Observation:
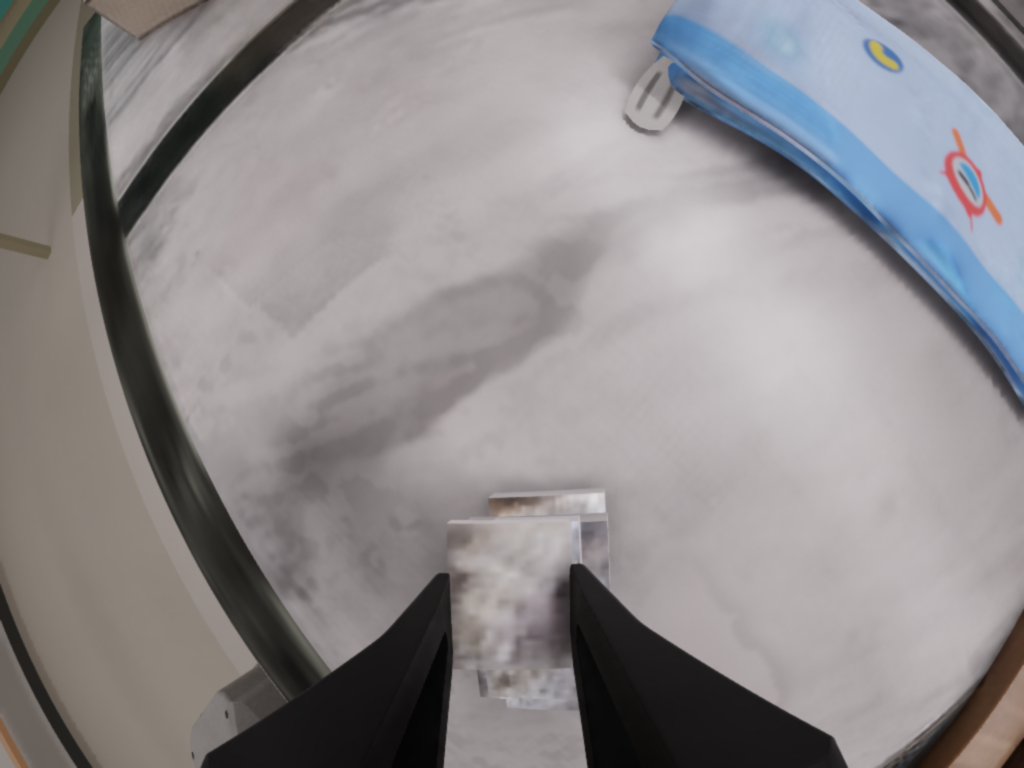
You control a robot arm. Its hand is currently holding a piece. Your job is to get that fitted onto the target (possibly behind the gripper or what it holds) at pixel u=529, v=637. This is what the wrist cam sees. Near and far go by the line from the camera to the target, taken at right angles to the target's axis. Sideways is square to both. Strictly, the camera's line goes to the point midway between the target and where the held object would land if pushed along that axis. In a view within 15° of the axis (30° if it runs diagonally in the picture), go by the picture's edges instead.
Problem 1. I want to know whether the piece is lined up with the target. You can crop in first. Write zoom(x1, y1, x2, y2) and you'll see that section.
zoom(290, 178, 880, 768)
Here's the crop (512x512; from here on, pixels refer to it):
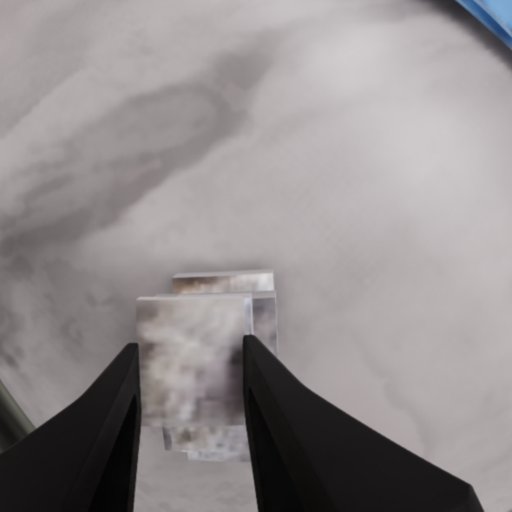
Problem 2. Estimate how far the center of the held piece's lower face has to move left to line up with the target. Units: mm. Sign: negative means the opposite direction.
-10.6
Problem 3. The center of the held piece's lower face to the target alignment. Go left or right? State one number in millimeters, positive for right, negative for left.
+10.6
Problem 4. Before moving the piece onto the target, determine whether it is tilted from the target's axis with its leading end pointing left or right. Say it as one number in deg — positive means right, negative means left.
-8
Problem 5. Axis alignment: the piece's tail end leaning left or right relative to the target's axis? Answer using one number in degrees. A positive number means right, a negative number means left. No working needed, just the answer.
+8
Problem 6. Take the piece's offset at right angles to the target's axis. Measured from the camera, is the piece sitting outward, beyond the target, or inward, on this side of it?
Inward
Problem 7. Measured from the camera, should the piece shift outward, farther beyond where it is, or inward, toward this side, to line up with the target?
Outward
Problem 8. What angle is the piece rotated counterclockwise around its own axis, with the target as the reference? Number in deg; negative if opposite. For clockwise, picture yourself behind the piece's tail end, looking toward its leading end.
-3
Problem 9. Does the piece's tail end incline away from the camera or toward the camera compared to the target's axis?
toward
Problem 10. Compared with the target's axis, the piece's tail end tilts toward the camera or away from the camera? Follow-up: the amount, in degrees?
13° toward
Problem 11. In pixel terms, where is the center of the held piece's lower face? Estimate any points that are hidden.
(191, 358)
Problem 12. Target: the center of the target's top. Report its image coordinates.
(207, 398)
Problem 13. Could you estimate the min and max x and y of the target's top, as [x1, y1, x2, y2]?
[159, 335, 252, 453]
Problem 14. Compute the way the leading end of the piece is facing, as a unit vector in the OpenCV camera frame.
[0.00, 0.19, 0.98]
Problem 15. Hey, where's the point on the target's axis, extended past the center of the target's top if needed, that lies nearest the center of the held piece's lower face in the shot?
(192, 435)
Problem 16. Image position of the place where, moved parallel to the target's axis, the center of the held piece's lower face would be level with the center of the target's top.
(206, 330)
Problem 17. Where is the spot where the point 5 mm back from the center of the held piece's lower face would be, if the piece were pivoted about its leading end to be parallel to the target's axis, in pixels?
(187, 365)
